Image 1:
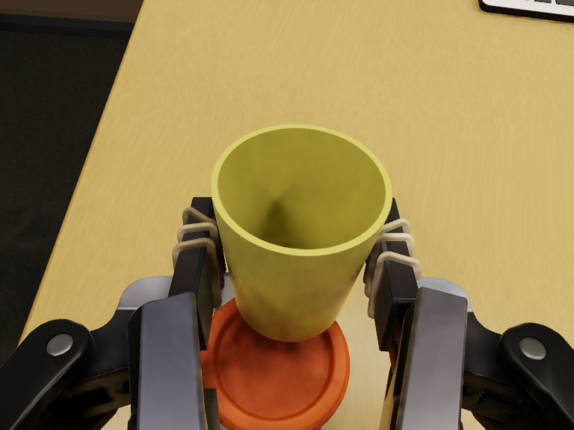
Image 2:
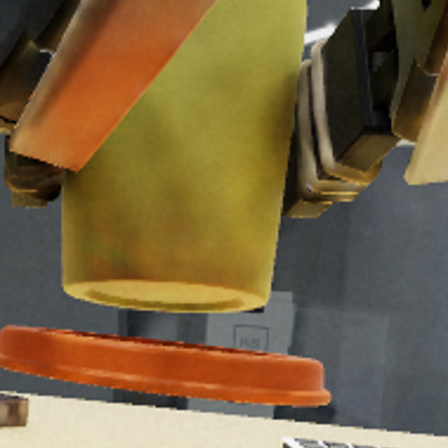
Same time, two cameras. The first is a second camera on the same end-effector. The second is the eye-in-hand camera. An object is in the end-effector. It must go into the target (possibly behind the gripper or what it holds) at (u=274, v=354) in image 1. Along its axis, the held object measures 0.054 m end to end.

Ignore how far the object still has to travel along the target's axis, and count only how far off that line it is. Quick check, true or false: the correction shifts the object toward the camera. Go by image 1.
True

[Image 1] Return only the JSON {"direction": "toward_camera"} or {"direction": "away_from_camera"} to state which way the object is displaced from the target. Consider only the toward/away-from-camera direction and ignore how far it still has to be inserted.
{"direction": "away_from_camera"}

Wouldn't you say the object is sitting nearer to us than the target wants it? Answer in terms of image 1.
No

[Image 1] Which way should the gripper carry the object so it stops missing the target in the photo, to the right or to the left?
It should carry it to the left.

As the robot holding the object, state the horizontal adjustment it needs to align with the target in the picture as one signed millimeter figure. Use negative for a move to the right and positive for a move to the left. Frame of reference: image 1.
+1.9 mm

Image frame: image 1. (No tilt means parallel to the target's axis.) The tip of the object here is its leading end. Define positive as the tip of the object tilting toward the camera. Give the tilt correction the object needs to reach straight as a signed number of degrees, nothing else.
-7

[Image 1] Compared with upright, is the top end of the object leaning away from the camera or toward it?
away

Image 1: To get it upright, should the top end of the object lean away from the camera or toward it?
toward
